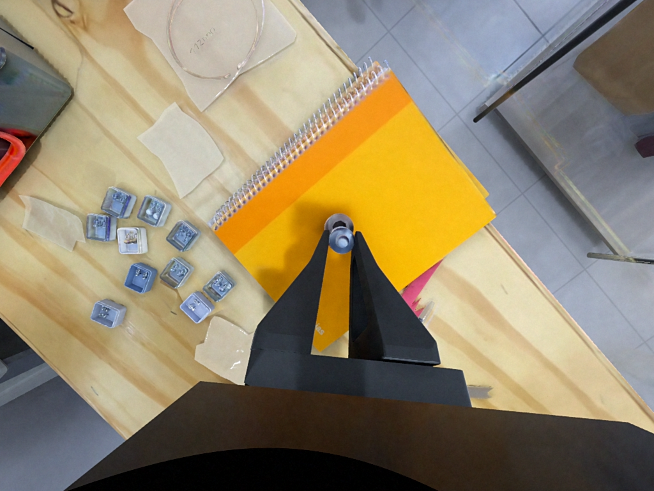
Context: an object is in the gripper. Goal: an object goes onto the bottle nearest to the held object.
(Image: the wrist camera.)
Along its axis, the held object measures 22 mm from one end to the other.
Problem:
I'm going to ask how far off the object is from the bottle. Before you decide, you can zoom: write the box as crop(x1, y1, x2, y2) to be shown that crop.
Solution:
crop(300, 190, 400, 290)
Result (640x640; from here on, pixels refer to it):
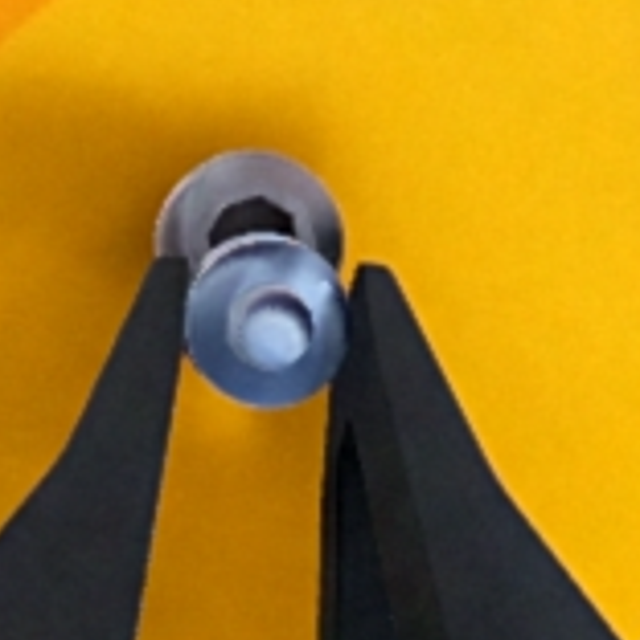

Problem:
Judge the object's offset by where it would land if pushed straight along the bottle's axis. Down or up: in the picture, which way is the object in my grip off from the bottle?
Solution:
down

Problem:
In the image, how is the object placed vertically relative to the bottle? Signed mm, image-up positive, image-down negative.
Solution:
-7.6 mm

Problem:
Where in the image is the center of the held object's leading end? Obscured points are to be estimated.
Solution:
(263, 318)

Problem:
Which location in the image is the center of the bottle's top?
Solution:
(254, 242)

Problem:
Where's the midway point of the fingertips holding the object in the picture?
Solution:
(263, 298)

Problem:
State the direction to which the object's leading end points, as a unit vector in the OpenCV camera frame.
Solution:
[0.01, -0.08, 1.00]

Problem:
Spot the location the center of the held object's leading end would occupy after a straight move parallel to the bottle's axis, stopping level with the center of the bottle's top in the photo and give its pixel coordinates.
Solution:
(262, 317)

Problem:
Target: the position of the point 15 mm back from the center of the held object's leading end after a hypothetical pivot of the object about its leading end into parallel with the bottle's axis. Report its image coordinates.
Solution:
(267, 329)

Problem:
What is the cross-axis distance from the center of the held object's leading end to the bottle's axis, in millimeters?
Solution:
7.7 mm

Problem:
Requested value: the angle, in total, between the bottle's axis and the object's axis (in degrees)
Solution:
2 degrees
